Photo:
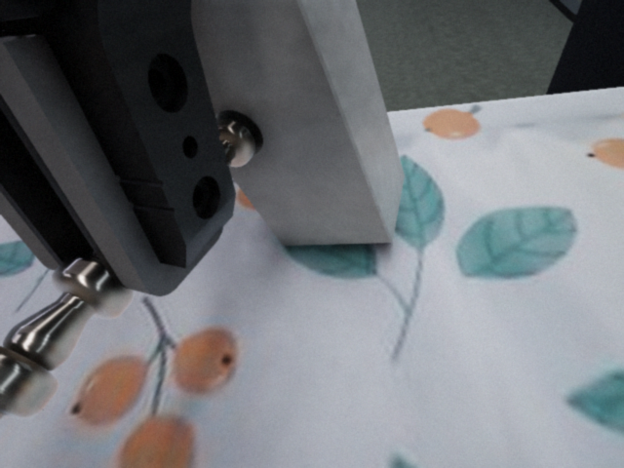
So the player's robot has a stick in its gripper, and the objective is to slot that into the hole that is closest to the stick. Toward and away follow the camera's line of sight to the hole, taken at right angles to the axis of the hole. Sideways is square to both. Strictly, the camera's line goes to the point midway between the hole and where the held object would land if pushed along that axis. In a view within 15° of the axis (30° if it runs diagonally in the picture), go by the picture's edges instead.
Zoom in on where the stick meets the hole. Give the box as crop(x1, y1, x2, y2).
crop(200, 70, 310, 180)
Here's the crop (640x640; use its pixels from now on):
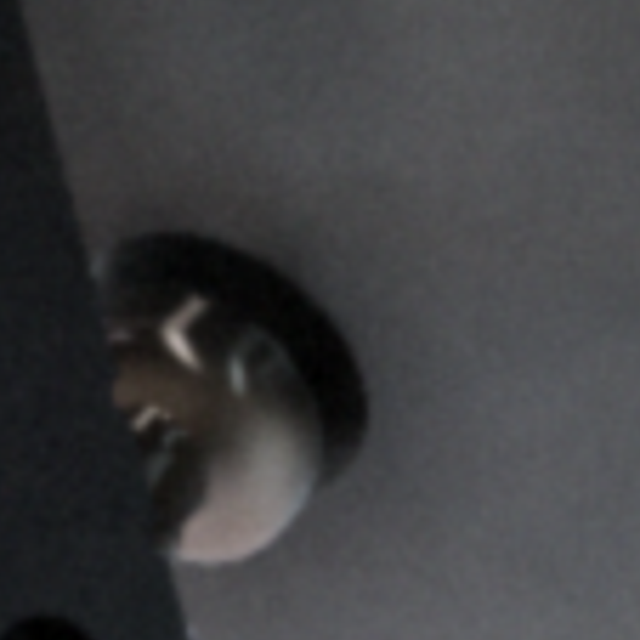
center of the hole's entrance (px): (223, 371)
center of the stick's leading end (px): (214, 395)
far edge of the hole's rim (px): (166, 455)
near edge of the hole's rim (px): (287, 277)
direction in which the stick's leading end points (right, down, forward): [0.32, -0.68, 0.66]
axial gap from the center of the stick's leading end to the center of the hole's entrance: 3.9 mm
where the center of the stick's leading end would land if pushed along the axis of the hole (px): (248, 344)
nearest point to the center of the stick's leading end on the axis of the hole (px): (189, 421)
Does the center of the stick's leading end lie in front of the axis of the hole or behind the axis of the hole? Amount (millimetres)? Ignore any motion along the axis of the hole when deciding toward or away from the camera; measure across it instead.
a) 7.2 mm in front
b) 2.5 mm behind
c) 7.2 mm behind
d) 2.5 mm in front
d
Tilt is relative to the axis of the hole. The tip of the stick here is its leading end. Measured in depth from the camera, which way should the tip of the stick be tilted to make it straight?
Toward the camera
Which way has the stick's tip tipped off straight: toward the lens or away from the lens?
Away from the lens, by 4°.
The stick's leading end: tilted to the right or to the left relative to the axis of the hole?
right
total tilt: 7°
